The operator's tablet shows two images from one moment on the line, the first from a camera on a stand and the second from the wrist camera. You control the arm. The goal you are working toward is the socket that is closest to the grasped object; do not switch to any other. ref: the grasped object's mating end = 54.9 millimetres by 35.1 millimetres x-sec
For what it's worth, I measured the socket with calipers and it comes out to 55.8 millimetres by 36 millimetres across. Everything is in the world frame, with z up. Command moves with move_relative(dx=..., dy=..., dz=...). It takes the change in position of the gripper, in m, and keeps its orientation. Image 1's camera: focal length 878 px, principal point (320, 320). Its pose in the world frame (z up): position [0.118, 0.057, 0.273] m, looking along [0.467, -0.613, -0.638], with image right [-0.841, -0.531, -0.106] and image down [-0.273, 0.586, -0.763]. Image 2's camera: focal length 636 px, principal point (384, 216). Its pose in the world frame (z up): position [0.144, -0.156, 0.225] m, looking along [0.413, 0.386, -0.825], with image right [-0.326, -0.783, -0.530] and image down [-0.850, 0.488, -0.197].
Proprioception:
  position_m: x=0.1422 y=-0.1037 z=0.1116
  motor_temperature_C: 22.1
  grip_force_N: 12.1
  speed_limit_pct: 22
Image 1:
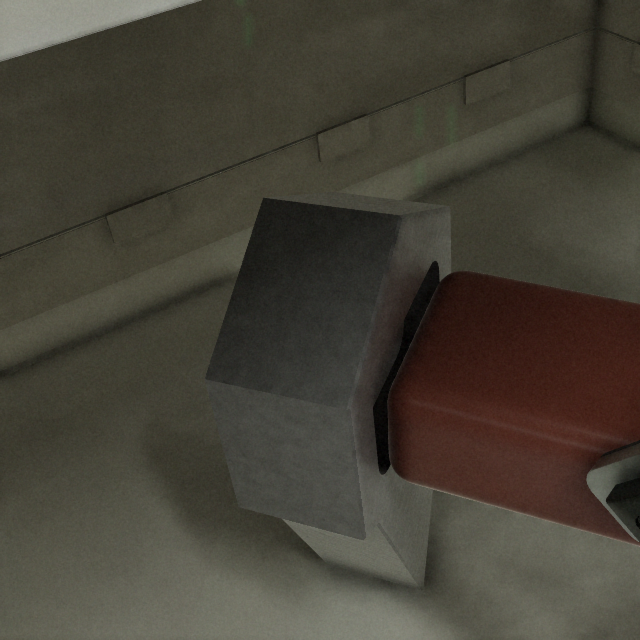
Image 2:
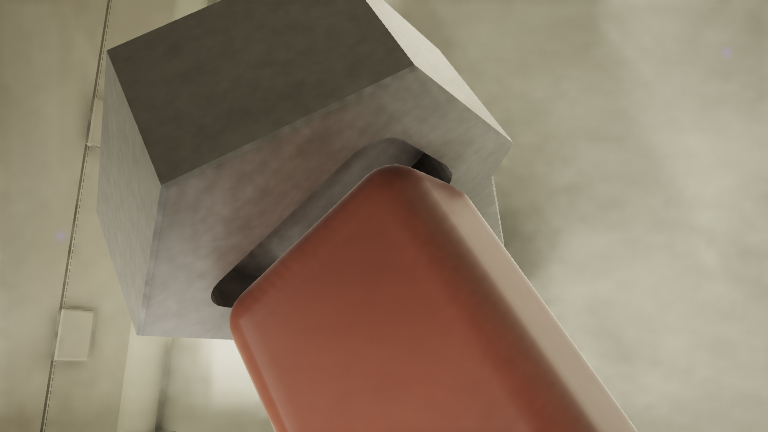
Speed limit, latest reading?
22%
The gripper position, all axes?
x=0.1422 y=-0.1037 z=0.1116
